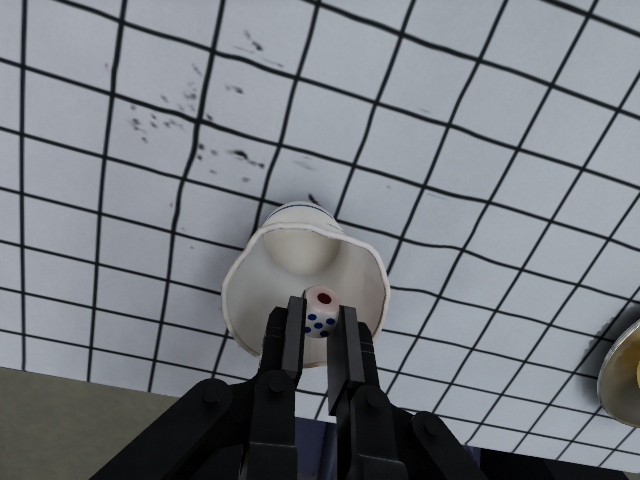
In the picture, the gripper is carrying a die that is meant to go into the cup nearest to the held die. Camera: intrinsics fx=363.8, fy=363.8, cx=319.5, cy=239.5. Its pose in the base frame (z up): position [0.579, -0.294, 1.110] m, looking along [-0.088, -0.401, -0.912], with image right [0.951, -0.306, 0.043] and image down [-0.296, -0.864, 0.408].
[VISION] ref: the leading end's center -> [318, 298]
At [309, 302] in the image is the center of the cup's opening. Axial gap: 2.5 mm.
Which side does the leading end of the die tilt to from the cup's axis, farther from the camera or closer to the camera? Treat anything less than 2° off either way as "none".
Closer
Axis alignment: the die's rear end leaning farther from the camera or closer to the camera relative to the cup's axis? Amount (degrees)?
10° farther
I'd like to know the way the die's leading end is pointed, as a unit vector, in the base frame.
[0.10, 0.15, -0.98]
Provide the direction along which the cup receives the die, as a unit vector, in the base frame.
[0.00, 0.00, -1.00]
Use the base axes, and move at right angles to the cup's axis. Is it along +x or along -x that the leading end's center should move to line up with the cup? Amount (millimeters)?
5 mm -x
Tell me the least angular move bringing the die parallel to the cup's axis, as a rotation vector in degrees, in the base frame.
[-9, 6, 0]
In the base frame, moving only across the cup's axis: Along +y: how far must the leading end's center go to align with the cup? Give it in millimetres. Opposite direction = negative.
-2
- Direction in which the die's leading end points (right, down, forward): [0.01, -0.56, 0.83]
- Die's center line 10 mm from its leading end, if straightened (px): [319, 311]
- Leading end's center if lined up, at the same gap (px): [309, 305]
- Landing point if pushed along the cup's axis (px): [318, 295]
